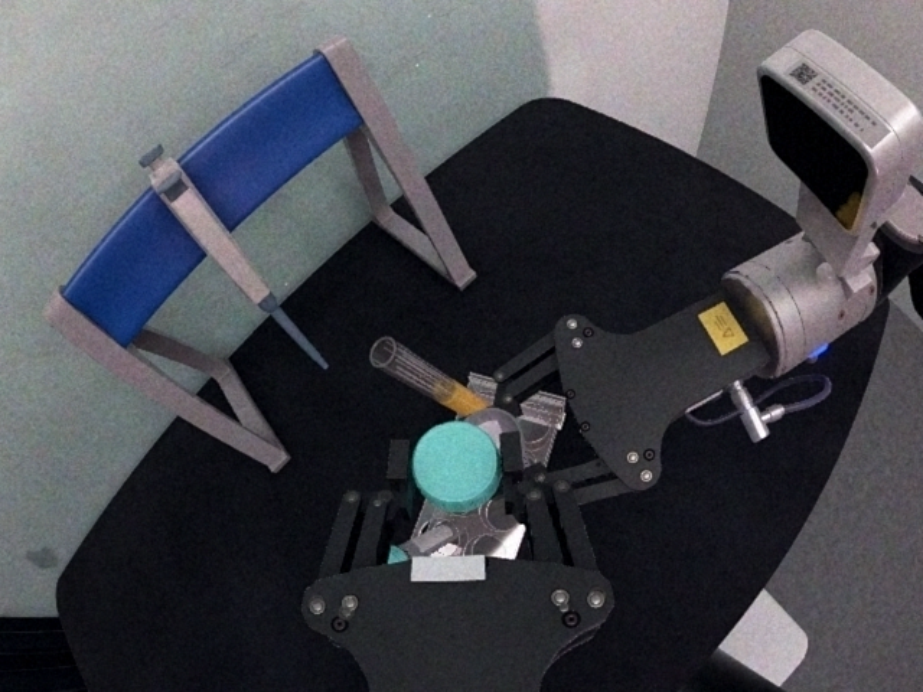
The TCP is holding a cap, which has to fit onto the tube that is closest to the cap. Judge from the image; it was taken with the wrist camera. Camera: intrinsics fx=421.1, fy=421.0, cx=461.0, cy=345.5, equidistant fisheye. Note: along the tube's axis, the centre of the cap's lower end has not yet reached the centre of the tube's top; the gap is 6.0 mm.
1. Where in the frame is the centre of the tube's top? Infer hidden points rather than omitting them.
[489, 439]
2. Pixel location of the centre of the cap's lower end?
[458, 470]
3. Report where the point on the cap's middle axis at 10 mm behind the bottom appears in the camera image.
[455, 464]
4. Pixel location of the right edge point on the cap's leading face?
[501, 470]
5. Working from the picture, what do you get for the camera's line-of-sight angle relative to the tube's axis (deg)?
14°
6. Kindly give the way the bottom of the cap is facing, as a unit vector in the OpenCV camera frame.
[0.08, 0.52, 0.85]
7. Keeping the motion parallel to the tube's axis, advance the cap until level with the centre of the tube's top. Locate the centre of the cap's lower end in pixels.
[461, 472]
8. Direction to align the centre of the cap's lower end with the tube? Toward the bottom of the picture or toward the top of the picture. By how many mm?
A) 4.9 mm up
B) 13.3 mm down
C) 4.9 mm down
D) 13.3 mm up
D
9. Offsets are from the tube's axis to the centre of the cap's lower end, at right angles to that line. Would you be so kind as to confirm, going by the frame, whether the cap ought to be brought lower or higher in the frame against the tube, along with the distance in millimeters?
Higher, 13.3 mm
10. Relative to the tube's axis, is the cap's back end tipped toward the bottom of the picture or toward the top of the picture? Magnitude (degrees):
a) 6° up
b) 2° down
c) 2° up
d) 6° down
a
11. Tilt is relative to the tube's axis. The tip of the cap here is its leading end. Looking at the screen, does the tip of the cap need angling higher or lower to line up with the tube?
Higher
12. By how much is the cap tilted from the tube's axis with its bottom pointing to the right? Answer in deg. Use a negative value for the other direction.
-6
